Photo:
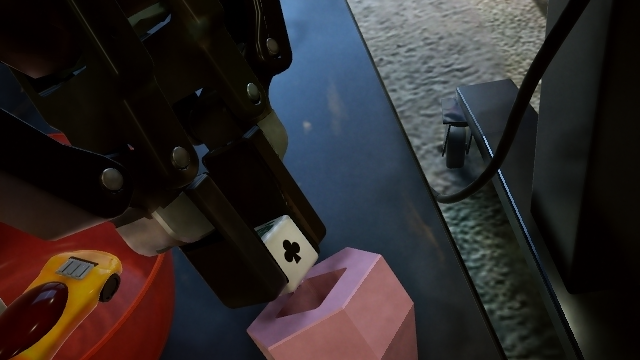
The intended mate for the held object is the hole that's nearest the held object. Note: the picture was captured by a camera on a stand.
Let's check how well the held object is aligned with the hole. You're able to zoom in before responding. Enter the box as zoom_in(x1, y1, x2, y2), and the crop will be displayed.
zoom_in(210, 190, 380, 360)
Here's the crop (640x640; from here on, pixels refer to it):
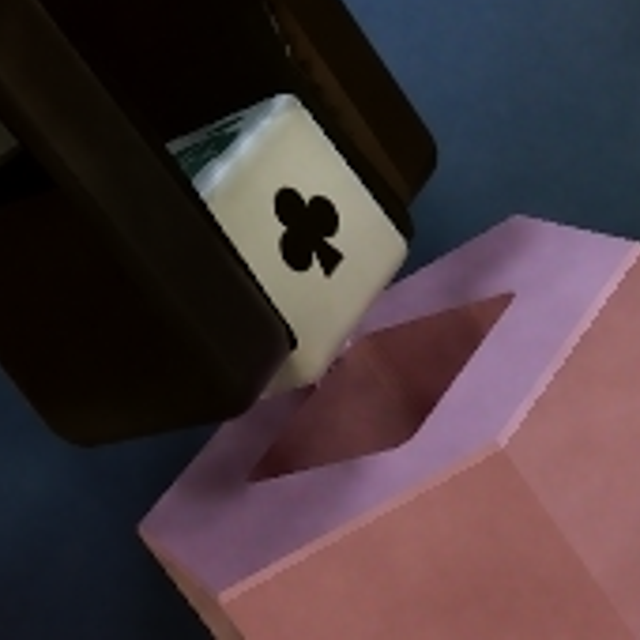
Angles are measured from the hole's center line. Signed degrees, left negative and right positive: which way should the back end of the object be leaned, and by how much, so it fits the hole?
+1.7°
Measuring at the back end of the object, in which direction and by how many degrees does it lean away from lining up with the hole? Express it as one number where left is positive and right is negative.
+1.7°
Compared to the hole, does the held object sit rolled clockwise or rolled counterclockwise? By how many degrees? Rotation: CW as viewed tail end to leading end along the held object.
1.6° counterclockwise
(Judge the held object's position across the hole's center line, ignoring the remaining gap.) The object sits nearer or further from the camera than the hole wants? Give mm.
Further, 1.5 mm.
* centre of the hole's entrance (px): (380, 387)
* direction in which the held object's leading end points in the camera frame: [0.57, 0.79, 0.22]
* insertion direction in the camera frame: [0.55, 0.81, 0.20]
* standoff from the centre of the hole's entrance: 6.2 mm
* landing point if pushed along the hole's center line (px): (345, 404)
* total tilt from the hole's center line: 1.9°
